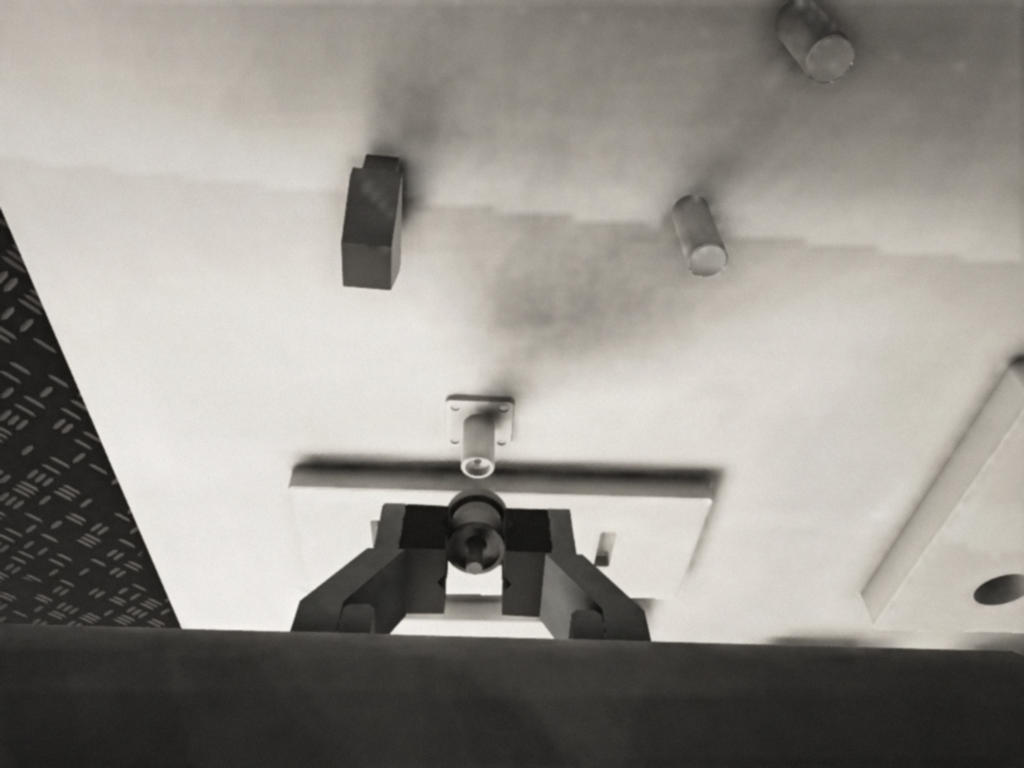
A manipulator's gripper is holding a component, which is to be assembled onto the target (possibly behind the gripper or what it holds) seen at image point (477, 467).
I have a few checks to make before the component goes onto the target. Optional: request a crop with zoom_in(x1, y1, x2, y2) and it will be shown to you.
zoom_in(360, 390, 610, 640)
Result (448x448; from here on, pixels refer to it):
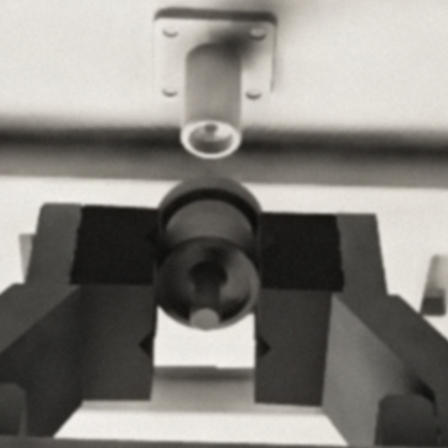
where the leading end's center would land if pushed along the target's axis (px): (211, 146)

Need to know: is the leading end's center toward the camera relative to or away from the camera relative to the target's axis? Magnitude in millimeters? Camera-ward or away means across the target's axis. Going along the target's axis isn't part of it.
away, 2 mm

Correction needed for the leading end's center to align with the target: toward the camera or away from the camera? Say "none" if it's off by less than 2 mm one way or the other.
none

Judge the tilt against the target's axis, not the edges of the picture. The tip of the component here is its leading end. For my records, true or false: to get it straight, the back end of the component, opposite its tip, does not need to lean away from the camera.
False
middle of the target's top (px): (210, 139)
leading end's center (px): (209, 223)
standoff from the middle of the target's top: 13 mm
